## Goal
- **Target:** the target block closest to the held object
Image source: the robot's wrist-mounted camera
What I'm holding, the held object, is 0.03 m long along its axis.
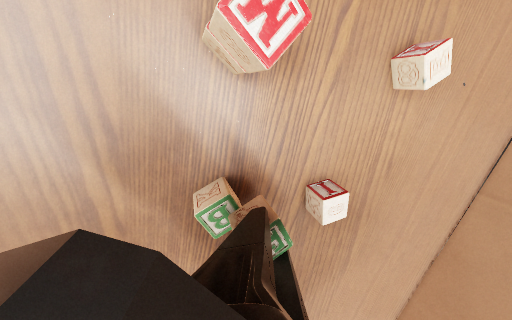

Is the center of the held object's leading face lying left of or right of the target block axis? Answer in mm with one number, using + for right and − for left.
21
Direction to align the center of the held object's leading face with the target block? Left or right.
Left
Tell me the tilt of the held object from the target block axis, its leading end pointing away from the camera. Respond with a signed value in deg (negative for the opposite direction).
0.9
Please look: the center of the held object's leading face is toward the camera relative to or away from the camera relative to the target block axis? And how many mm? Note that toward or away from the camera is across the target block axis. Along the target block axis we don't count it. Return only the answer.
Away, 9 mm
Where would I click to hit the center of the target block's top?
(222, 217)
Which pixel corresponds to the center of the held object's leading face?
(252, 217)
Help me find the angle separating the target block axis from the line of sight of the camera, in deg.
39.5°
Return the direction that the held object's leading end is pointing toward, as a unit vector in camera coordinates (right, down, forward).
[-0.36, -0.33, 0.87]
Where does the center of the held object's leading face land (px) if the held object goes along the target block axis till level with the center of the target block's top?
(251, 215)
